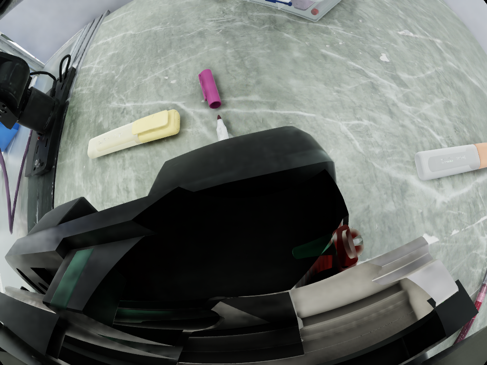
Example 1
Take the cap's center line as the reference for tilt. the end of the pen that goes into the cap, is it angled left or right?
right

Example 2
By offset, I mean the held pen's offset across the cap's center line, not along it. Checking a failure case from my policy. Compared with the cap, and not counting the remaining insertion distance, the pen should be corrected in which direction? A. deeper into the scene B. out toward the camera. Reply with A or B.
A

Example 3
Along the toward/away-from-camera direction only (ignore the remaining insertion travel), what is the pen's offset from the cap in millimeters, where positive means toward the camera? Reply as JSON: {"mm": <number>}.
{"mm": 3.2}
